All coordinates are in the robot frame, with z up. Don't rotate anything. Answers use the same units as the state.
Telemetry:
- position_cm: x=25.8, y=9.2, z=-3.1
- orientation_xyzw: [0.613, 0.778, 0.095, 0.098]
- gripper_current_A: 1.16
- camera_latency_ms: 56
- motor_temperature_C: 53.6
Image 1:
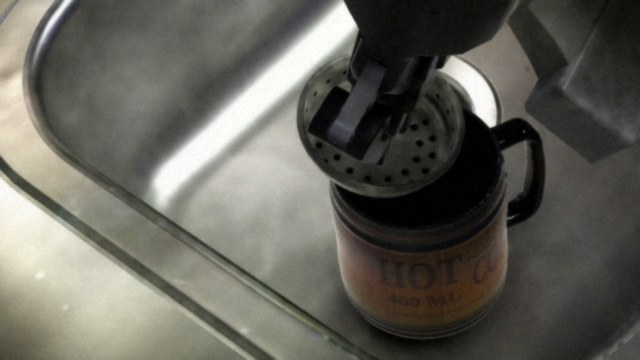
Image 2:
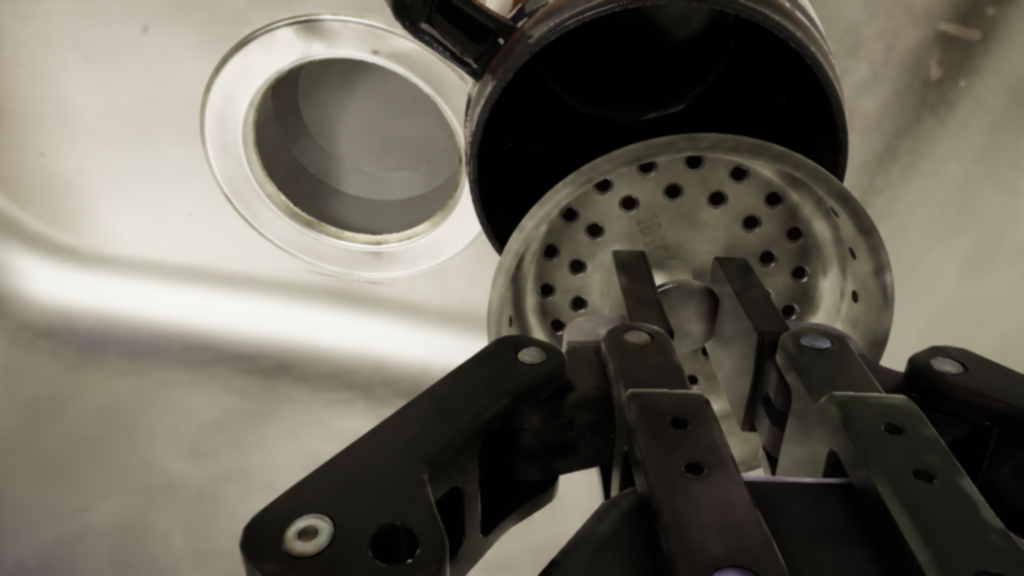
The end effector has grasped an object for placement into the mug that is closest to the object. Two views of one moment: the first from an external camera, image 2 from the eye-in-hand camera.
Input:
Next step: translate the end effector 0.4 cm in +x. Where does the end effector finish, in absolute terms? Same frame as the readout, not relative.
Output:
x=26.2, y=9.2, z=-3.1
